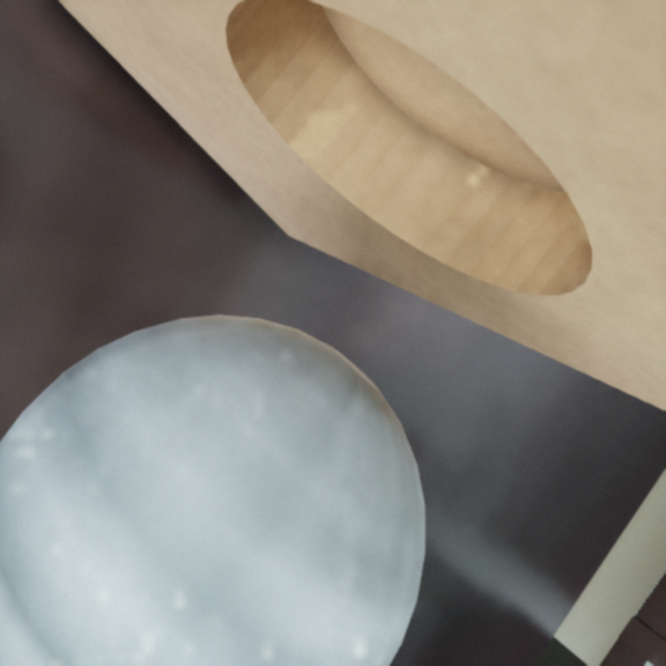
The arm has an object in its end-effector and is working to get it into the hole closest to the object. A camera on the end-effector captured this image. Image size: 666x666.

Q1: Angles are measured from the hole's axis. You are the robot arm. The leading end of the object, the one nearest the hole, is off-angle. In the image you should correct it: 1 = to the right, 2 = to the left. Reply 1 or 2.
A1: 2
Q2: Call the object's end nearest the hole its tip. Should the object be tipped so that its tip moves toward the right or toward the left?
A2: Its tip should move toward the left.
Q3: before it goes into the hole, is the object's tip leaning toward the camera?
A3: yes
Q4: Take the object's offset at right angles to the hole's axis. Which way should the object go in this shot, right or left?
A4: It should go left.
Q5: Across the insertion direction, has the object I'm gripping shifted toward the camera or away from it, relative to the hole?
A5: It has shifted away from the camera.
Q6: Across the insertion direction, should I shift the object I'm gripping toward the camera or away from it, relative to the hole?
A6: I should shift it toward the camera.
